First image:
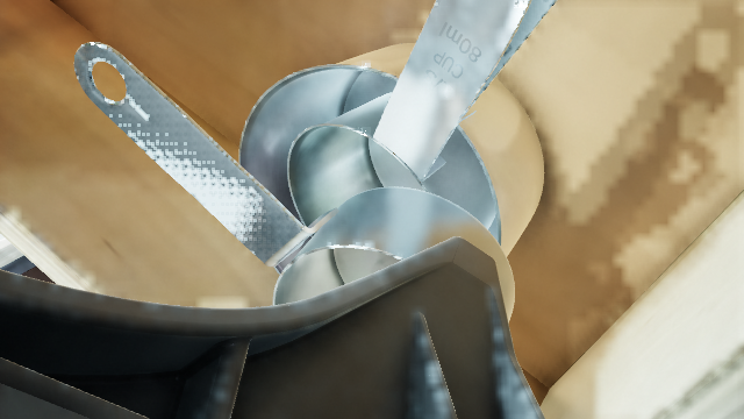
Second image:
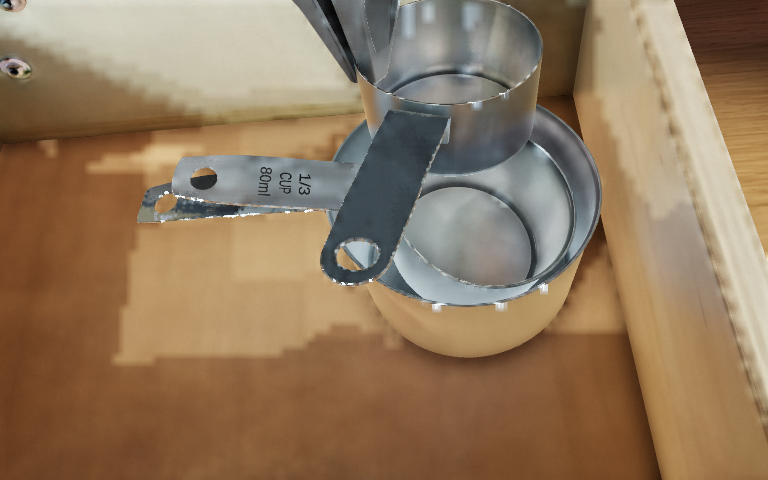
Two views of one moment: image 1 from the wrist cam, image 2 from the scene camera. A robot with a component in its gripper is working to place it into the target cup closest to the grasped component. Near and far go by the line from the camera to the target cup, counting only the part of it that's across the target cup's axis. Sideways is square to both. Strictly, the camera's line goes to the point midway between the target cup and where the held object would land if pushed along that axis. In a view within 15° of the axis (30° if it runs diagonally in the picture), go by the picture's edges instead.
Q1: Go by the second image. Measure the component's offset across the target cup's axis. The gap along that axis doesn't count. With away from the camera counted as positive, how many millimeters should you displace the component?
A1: -21.5 mm
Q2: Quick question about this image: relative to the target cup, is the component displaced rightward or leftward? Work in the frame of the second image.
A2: It's displaced leftward.
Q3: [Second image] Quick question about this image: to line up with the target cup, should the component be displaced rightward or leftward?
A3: It should be displaced rightward.
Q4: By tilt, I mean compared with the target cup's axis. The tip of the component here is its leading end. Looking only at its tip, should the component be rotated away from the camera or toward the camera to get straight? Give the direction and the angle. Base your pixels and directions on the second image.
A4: Away from the camera, 11°
